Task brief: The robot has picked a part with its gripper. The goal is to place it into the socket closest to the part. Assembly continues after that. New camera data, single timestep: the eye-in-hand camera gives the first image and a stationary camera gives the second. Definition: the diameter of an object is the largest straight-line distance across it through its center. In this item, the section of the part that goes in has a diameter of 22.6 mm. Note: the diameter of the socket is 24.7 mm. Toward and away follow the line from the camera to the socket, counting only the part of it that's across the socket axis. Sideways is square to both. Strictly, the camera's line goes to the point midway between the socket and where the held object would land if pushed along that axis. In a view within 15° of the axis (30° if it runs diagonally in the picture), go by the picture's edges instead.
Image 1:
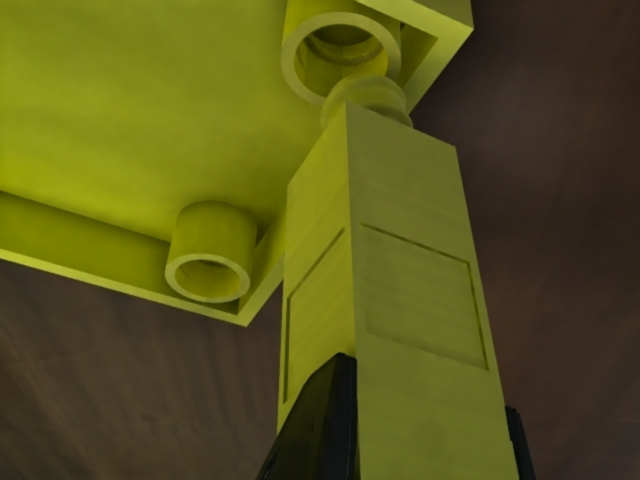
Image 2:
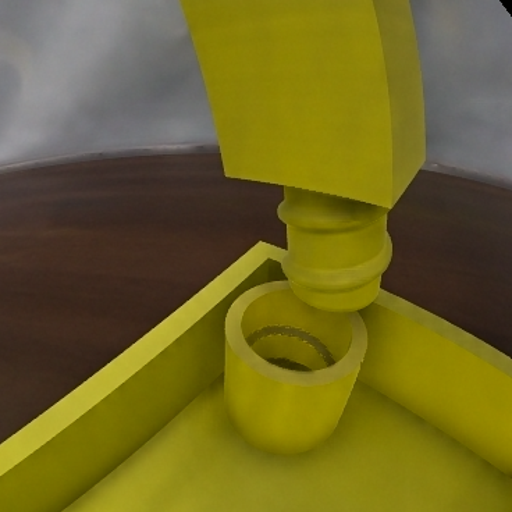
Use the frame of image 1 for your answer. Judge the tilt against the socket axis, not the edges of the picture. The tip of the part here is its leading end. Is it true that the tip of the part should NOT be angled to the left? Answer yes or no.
yes
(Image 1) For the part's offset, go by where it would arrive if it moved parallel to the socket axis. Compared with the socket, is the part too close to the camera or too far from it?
Too far
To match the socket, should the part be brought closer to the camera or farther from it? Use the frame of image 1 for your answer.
Closer
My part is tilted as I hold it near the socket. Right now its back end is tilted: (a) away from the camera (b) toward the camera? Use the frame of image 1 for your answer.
b
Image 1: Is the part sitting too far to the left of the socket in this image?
No
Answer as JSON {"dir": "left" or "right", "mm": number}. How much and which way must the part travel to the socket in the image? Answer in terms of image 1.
{"dir": "left", "mm": 7}
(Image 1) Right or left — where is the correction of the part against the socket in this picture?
Left
